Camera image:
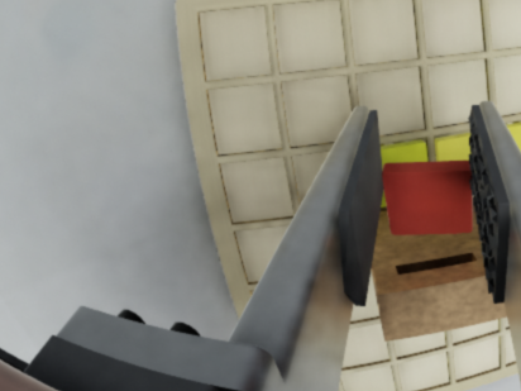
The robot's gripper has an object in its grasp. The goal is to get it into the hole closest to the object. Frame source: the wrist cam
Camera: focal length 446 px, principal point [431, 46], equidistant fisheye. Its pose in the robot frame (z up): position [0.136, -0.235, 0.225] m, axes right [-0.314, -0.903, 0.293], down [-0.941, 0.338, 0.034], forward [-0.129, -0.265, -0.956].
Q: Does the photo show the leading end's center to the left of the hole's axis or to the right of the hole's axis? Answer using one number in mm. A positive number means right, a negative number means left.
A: -0.5

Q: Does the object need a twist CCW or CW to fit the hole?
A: It needs a 14° twist CCW.

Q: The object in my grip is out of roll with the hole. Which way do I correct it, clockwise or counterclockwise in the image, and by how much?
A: Counterclockwise, by 14°.

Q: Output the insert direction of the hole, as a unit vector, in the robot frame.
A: [-0.97, 0.25, 0.00]

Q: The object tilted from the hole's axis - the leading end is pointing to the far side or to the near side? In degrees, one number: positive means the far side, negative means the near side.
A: 19

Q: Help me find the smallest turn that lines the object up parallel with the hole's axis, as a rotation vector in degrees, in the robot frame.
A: [5, 18, -5]

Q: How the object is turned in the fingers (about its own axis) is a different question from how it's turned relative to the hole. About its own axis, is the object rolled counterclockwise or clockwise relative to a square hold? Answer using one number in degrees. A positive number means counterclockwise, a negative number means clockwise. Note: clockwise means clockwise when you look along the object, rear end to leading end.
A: -2

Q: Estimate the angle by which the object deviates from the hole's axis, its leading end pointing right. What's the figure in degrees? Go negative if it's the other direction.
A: 0

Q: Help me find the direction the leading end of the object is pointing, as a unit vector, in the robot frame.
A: [-0.94, 0.16, -0.31]

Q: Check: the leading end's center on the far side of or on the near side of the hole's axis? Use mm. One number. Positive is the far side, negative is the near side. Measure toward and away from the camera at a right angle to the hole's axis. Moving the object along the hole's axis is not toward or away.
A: 0.2

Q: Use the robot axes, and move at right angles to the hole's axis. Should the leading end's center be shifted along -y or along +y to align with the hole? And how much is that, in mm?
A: 0.4 mm -y

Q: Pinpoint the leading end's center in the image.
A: [431, 229]

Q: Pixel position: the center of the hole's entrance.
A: [436, 263]

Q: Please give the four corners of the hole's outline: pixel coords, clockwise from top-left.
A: [395, 265], [472, 252], [477, 260], [398, 274]

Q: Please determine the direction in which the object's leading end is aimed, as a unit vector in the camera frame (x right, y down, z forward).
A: [0.06, 0.92, 0.38]

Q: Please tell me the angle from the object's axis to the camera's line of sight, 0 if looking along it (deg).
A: 45

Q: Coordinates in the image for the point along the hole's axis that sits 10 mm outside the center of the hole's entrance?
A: [434, 237]

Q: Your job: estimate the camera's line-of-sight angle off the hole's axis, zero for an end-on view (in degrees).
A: 59

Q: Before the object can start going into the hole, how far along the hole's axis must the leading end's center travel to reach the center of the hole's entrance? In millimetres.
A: 13.0 mm

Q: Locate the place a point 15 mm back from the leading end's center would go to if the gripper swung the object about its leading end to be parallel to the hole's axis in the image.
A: [427, 186]

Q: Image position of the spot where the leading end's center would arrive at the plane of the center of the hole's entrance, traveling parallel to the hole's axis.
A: [434, 263]
